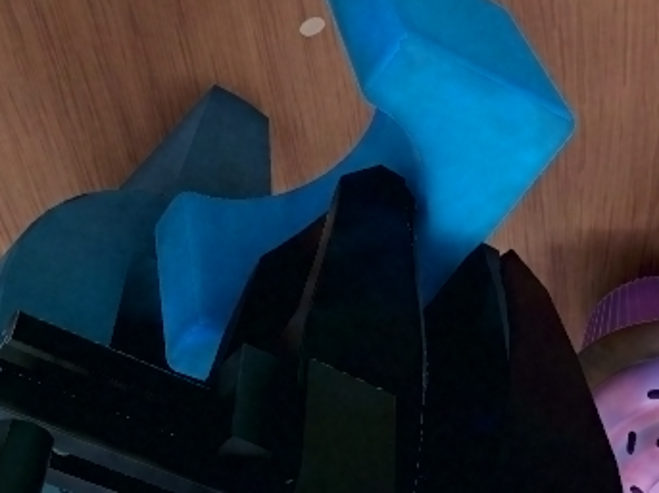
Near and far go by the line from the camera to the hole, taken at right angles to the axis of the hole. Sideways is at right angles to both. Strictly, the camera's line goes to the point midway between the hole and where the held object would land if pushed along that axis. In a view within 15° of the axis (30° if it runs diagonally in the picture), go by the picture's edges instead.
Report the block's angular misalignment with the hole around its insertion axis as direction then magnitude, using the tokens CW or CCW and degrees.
CCW 7.5
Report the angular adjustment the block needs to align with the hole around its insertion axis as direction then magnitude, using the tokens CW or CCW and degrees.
CW 7.5
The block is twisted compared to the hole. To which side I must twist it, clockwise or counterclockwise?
Clockwise
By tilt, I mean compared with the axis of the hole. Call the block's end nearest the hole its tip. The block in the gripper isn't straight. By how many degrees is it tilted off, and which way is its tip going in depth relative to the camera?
6.6°, tip toward the camera
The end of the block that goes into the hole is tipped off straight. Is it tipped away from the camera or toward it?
toward
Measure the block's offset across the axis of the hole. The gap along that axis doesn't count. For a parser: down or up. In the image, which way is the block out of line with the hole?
up
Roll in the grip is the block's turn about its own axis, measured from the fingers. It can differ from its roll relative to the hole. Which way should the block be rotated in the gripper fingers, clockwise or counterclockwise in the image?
Clockwise
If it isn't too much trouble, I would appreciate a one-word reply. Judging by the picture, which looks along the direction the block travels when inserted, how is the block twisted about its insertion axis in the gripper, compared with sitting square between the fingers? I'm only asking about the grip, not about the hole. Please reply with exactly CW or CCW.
CCW
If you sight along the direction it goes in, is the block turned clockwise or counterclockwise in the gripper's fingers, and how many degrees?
Counterclockwise, 6.6 degrees
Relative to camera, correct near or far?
Near
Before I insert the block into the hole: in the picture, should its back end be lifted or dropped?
Dropped
